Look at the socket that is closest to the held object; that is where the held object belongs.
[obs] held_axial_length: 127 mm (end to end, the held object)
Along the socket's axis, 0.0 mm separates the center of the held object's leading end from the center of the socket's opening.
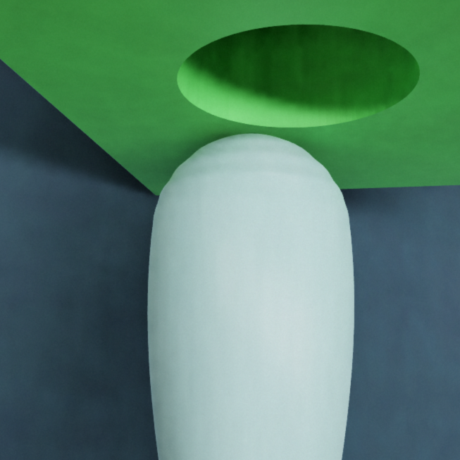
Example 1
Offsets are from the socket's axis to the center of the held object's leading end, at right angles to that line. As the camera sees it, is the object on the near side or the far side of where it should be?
the far side

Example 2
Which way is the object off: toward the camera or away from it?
Away from the camera, 21 mm.

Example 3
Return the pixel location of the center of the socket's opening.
(297, 85)

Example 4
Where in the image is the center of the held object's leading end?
(251, 138)

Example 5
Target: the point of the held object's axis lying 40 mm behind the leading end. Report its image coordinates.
(250, 391)

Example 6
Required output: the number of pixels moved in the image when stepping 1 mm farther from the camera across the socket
3.2

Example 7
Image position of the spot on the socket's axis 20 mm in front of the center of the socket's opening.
(301, 228)

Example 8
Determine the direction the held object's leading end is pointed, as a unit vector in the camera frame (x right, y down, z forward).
[-0.01, -0.93, 0.37]

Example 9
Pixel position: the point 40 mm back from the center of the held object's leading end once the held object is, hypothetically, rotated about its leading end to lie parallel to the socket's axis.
(251, 391)

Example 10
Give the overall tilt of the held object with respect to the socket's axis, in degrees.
1 degree
